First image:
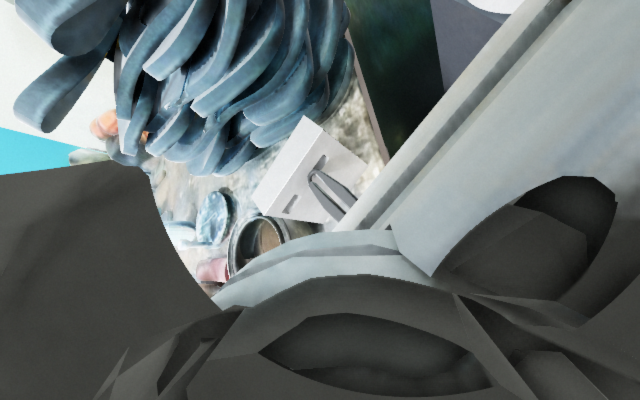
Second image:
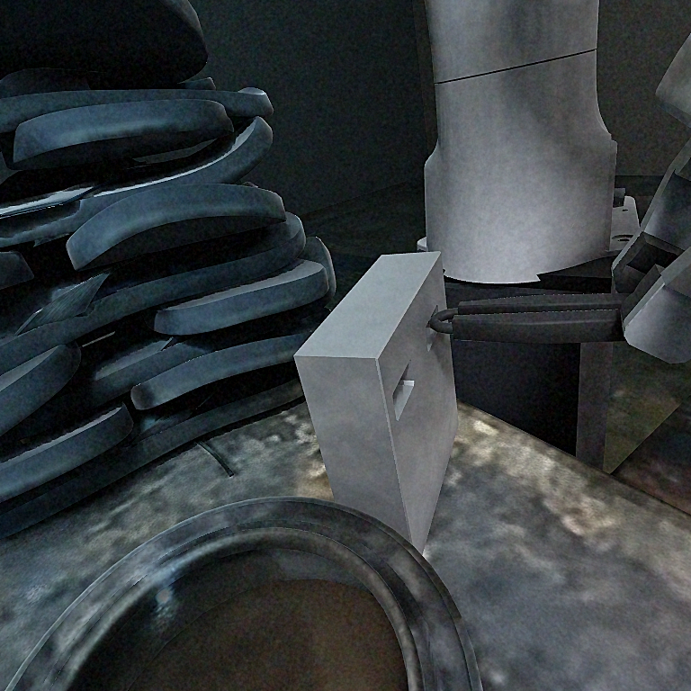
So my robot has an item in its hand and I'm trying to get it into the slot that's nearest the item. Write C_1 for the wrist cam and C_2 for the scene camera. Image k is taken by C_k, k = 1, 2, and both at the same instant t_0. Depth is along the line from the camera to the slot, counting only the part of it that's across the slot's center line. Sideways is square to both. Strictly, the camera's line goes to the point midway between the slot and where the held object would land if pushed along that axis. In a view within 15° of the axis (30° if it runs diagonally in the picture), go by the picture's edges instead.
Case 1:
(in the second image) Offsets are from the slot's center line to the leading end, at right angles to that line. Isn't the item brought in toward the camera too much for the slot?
Yes
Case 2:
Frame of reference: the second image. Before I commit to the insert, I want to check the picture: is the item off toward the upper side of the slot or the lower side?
It's off toward the upper side in the picture.
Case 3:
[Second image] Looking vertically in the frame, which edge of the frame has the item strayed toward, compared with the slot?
The top edge
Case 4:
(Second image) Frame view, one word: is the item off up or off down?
up
